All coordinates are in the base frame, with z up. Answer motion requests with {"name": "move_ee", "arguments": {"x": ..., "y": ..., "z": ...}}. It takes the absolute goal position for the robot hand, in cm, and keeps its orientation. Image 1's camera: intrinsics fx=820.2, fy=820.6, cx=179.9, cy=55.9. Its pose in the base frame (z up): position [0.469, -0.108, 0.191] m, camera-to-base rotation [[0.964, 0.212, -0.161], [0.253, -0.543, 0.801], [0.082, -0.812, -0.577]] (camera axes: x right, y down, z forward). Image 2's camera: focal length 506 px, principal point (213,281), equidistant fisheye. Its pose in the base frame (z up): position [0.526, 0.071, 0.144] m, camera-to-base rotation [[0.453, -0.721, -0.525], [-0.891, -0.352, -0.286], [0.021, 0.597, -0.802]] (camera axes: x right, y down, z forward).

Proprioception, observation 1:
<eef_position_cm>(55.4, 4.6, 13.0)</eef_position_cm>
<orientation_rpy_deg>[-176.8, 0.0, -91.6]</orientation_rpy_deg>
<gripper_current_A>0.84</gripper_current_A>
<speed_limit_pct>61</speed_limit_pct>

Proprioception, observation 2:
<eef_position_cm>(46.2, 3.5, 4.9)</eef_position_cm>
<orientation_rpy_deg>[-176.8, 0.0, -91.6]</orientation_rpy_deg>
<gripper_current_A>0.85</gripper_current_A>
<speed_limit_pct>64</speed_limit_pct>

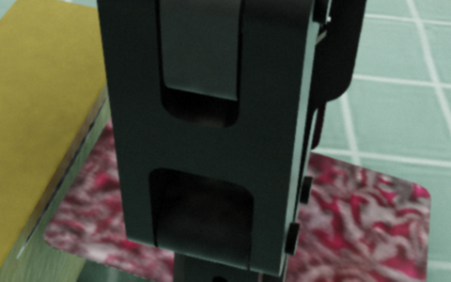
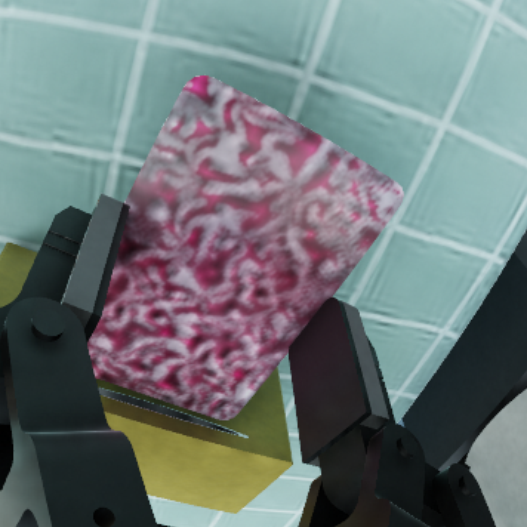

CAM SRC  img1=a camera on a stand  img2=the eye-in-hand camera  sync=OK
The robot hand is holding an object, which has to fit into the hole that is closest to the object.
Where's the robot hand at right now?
(46.2, 3.5, 4.9)
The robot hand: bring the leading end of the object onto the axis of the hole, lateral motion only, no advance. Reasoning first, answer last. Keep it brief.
Now at (46.2, 3.5, 4.9)
Move by (0.0, -0.3, 0.2)
x: 46.2 + 0.0 = 46.2
y: 3.5 - 0.3 = 3.2
z: 4.9 + 0.2 = 5.1
Answer: {"name": "move_ee", "arguments": {"x": 46.2, "y": 3.2, "z": 5.1}}
